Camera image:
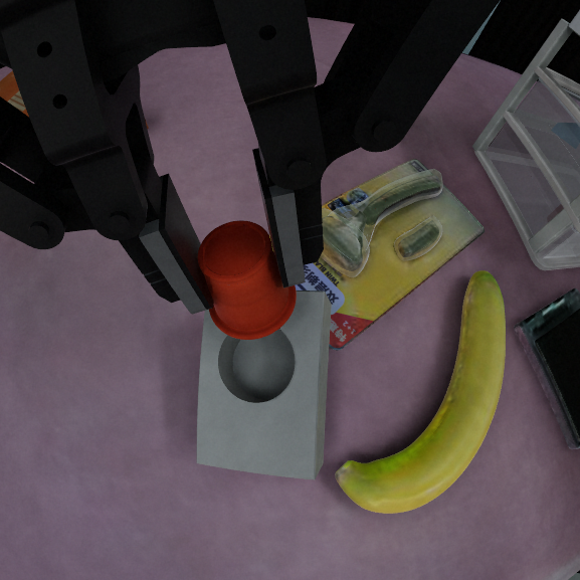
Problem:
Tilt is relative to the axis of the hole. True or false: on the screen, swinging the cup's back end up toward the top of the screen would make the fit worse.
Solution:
True
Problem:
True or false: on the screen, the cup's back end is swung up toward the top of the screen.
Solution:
True
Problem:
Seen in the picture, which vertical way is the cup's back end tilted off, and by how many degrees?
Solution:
Up, 18°
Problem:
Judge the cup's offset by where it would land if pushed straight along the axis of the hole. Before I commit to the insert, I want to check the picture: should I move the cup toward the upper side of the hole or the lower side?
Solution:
Move it toward the lower side in the picture.
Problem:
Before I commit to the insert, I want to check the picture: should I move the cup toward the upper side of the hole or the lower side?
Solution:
Move it toward the lower side in the picture.
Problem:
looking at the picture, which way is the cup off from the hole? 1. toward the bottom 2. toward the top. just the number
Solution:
2
